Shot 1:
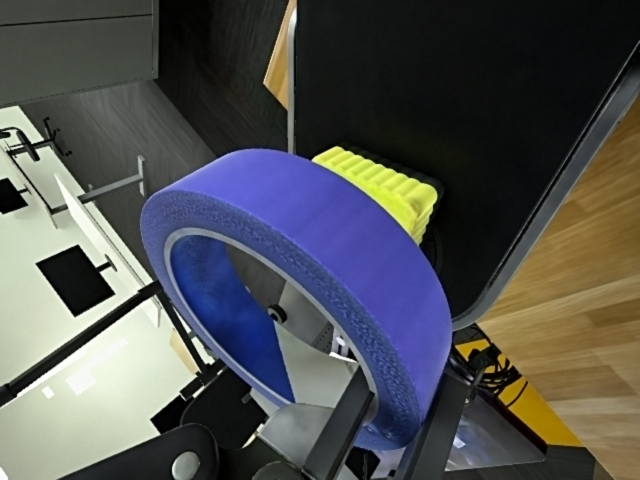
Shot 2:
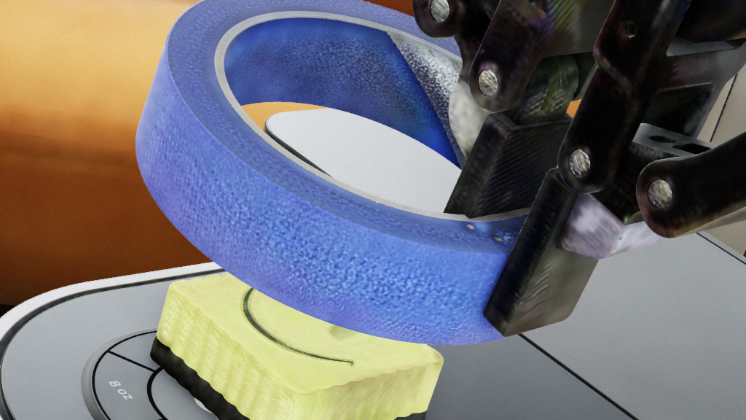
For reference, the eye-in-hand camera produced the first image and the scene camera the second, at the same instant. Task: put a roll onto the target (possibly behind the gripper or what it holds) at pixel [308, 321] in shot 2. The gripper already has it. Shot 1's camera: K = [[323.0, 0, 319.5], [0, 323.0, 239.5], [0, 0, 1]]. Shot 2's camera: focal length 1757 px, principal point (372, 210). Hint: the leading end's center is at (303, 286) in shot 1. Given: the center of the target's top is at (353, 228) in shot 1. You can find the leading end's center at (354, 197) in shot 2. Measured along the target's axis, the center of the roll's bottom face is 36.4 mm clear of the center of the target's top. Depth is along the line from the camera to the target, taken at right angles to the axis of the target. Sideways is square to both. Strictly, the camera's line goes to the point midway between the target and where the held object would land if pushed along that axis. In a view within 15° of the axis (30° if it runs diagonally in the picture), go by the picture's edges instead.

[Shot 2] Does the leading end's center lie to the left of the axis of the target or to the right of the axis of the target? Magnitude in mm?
Right, 2.0 mm

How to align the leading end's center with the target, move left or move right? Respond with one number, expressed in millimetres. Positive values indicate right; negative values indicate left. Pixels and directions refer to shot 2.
-2.0

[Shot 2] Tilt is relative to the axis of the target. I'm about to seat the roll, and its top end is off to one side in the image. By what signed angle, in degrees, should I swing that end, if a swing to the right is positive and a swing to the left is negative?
-5°

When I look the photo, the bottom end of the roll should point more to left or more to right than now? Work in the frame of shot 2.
right

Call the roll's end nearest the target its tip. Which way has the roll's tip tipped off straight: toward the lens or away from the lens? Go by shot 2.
Away from the lens, by 7°.

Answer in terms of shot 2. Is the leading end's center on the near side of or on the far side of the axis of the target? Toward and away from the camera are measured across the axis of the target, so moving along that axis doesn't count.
Near side
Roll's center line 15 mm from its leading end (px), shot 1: (277, 316)
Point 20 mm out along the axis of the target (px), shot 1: (322, 252)
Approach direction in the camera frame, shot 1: [0.65, -0.48, 0.59]
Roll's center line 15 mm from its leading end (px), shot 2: (377, 143)
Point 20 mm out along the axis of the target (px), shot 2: (330, 248)
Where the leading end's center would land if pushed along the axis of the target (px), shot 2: (313, 333)
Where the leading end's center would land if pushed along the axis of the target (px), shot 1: (361, 238)

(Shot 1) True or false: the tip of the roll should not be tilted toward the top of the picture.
True

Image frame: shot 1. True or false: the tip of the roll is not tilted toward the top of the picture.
False
